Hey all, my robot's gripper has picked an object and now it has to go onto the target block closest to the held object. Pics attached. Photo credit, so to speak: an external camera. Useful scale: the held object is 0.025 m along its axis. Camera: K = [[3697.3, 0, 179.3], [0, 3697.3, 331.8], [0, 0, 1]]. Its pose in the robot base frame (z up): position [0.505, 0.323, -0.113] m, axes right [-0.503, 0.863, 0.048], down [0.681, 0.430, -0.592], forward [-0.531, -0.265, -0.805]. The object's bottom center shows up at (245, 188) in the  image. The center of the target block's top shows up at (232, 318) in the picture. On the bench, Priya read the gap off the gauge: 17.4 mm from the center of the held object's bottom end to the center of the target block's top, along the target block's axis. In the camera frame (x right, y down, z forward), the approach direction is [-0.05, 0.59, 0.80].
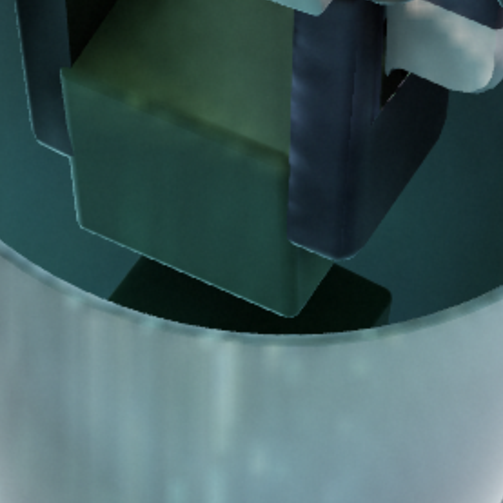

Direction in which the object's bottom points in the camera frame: [0.05, 0.59, 0.81]
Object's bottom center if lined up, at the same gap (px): (243, 214)
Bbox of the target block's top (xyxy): [64, 185, 398, 457]
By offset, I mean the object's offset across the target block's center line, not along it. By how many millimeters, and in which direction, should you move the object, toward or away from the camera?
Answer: 3.4 mm toward the camera
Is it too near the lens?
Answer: No
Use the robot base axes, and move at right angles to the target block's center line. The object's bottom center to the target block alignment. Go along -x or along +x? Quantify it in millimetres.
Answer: 3.1 mm +x
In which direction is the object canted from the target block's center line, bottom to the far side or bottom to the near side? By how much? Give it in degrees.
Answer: 0.7° to the far side
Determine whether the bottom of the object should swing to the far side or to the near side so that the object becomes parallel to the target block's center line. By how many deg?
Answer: 0.7° to the near side
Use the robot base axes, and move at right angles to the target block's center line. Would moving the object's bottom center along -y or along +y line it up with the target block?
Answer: +y
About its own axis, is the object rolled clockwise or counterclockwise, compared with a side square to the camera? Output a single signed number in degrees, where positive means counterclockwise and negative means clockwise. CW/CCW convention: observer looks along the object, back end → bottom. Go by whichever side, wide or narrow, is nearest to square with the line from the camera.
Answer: -32.2
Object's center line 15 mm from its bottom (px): (240, 93)
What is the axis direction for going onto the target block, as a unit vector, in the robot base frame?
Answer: [0.00, 0.00, -1.00]
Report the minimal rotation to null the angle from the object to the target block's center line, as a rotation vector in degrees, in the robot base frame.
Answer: [-5, -3, 0]
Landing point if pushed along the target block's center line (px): (235, 292)
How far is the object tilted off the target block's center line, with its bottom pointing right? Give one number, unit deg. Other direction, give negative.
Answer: +5.5
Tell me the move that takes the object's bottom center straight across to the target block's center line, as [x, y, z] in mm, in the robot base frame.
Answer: [3.1, 1.4, 0.0]
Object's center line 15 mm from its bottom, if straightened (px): (255, 92)
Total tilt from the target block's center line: 5.5°
